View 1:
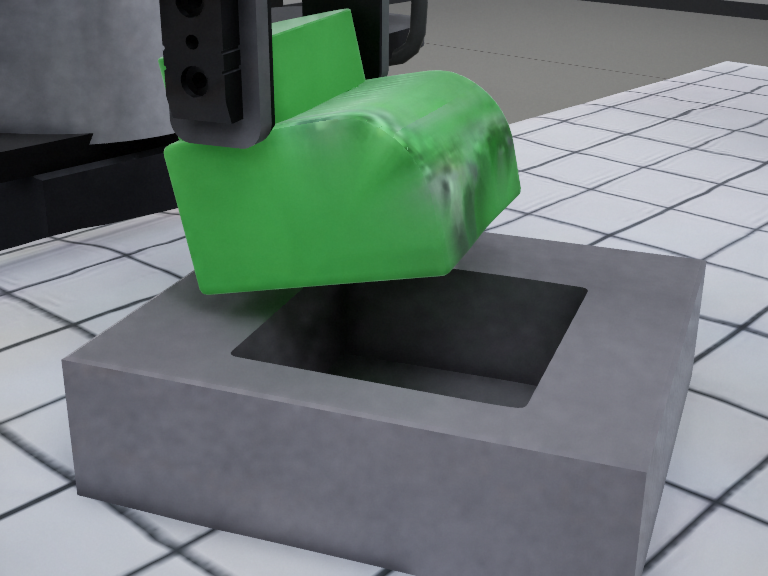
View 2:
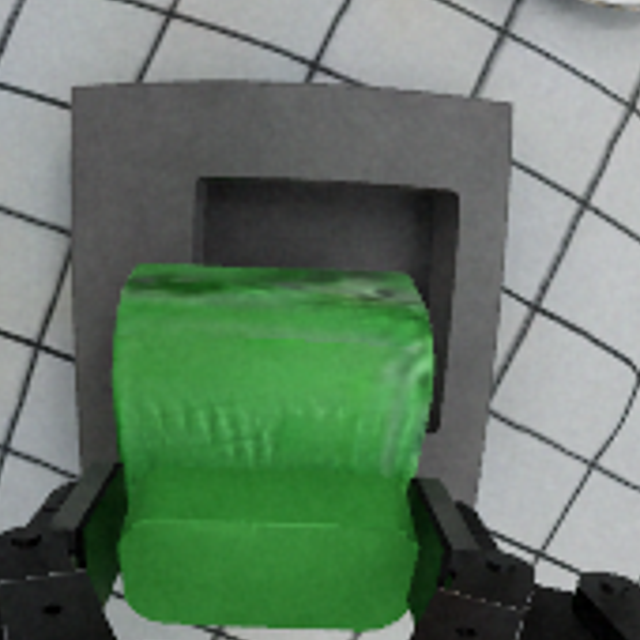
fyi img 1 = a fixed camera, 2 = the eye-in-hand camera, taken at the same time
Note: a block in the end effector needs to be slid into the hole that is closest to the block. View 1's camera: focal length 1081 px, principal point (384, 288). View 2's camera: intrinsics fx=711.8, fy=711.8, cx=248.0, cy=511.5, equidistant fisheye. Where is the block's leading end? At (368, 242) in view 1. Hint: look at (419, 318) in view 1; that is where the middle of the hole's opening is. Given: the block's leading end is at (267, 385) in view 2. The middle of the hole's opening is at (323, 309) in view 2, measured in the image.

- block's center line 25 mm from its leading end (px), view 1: (347, 145)
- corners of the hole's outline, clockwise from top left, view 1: (222, 355), (343, 252), (589, 287), (524, 410)
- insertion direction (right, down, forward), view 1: [-0.01, 0.92, 0.38]
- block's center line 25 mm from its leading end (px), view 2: (265, 436)
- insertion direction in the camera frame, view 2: [0.03, -0.40, 0.92]
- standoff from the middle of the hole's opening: 12 mm
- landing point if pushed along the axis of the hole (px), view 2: (267, 375)
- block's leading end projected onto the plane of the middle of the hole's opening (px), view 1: (368, 286)
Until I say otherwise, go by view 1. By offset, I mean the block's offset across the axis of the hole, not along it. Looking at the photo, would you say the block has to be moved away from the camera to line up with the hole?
No
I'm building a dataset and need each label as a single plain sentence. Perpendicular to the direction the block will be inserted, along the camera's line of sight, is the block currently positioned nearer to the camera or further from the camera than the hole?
It is positioned further from the camera.
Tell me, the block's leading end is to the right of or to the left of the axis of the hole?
left
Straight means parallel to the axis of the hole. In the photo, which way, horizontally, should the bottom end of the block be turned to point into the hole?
Left
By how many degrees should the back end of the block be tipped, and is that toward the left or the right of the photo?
12.3°, toward the right.
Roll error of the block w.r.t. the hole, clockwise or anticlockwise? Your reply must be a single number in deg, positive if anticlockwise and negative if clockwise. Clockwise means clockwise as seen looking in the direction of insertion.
-0.4
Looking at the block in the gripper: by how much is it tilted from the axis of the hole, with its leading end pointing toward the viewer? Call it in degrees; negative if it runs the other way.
+4.6
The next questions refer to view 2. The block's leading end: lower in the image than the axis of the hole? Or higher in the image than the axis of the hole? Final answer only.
lower
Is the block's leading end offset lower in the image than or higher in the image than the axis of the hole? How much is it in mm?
lower, 18 mm
